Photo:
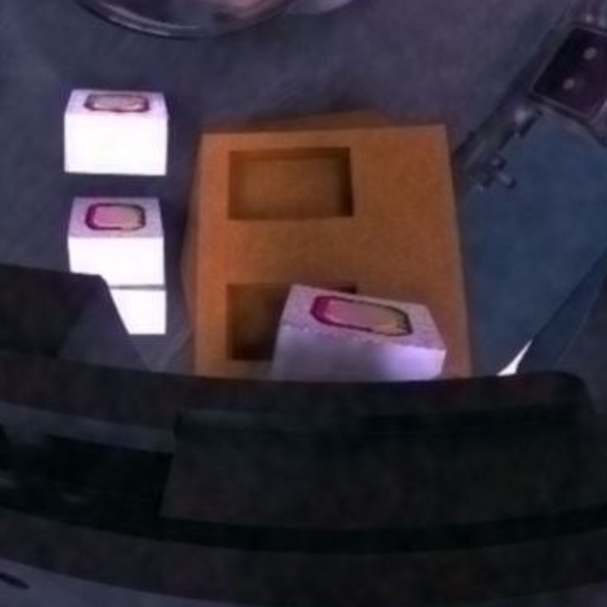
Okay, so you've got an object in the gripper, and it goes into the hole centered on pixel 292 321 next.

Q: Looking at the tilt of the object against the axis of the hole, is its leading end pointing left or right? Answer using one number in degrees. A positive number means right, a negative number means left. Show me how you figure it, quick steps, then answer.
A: Leading end at [352, 331]
30 mm back along its center line: [353, 372]
If it were straight, that would be at [356, 320]
The difference has a component of 2.9 px left
At about 4.42 px/mm, that's 2.9 / 4.42 = 0.7 mm
Its rear end leans asin(0.7 / 30) = 1° that way, so its leading end points right
Answer: 1
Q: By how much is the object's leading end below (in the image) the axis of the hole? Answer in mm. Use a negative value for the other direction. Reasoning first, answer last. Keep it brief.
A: Leading end at [352, 331], hole at [292, 321]
Gap along the axis ≈ 8.7 mm
Pushed straight in, it lands at [351, 333]
Its miss has a component of 12.7 px toward the bottom of the picture
Scale that way ≈ 3.36 px/mm
Offset = 12.7 / 3.36 = 3.8 mm
Answer: 3.8
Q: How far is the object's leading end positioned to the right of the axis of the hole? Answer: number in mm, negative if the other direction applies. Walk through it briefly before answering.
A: Leading end at [352, 331], hole at [292, 321]
Gap along the axis ≈ 8.7 mm
Pushed straight in, it lands at [351, 333]
Its miss has a component of 59.0 px right
Scale that way ≈ 3.49 px/mm
Offset = 59.0 / 3.49 = 16.9 mm
Answer: 16.9
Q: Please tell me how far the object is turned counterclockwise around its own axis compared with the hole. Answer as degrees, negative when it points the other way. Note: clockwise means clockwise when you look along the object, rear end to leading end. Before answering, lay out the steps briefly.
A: Across its leading end, its midline runs from [285, 319] to [418, 340]
Matched to the hole, that would run from [285, 333] to [419, 326]
So it's rolled about 13° clockwise
Answer: -13
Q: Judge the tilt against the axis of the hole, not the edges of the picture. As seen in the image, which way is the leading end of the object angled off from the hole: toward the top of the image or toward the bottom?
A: top
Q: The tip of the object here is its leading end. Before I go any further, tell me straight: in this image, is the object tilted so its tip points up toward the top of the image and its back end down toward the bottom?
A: Yes
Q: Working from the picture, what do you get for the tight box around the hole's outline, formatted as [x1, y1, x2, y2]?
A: [225, 279, 361, 361]
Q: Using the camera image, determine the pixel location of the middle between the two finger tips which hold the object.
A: [342, 378]
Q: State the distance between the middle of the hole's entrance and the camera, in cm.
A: 18.4 cm
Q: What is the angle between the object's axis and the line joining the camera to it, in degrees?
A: 19
